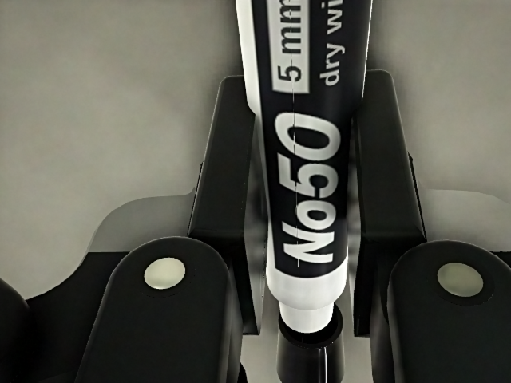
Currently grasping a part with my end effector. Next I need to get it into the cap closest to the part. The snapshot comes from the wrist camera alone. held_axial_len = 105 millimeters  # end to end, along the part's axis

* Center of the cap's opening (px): [310, 319]
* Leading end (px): [306, 309]
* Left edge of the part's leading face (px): [280, 309]
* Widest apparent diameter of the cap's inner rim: 55 px
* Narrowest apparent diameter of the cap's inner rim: 47 px
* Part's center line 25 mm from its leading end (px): [305, 237]
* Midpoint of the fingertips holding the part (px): [304, 125]
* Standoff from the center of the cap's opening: 6 mm
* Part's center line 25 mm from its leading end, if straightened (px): [305, 238]
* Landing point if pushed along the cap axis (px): [306, 324]
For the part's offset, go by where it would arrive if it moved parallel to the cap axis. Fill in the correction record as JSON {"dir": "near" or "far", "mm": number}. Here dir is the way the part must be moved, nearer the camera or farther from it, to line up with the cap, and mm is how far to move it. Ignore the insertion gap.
{"dir": "far", "mm": 2}
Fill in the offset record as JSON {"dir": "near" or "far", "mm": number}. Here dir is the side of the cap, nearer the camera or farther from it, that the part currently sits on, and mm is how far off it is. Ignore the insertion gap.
{"dir": "near", "mm": 2}
